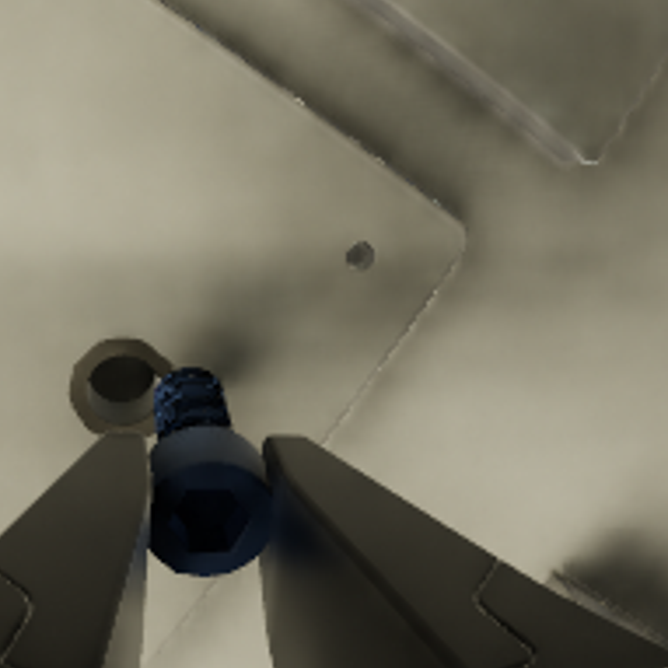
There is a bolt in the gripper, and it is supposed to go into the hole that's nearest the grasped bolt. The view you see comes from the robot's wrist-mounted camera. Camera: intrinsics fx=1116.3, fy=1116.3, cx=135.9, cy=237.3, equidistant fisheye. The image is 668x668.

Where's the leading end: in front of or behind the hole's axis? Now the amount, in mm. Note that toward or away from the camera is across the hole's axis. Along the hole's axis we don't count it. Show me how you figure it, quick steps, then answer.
Leading end at (188, 396), hole at (123, 391)
Gap along the axis ≈ 2.3 mm
Pushed straight in, it lands at (186, 391)
Its miss has a component of 12.1 px away from the viewer
Scale that way ≈ 8.13 px/mm
Offset = 12.1 / 8.13 = 1.5 mm
Final answer: 1.5 mm behind
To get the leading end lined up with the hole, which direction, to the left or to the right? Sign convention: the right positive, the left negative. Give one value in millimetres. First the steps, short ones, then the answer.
Leading end at (188, 396), hole at (123, 391)
Gap along the axis ≈ 2.3 mm
Pushed straight in, it lands at (186, 391)
Its miss has a component of 62.1 px to the right
Scale that way ≈ 8.52 px/mm
Offset = 62.1 / 8.52 = 7.3 mm
Final answer: -7.3
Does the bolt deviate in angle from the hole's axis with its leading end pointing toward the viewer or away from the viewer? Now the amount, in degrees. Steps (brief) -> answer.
Leading end at (188, 396)
20 mm back along its center line: (202, 479)
If it were straight, that would be at (205, 455)
The difference has a component of 24.2 px away from the viewer
At about 9.37 px/mm, that's 24.2 / 9.37 = 2.6 mm
Its rear end leans asin(2.6 / 20) = 7° that way, so its leading end points toward the viewer
Final answer: 7° toward
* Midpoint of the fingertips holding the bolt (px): (187, 483)
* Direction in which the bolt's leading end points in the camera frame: [-0.03, -0.28, 0.96]
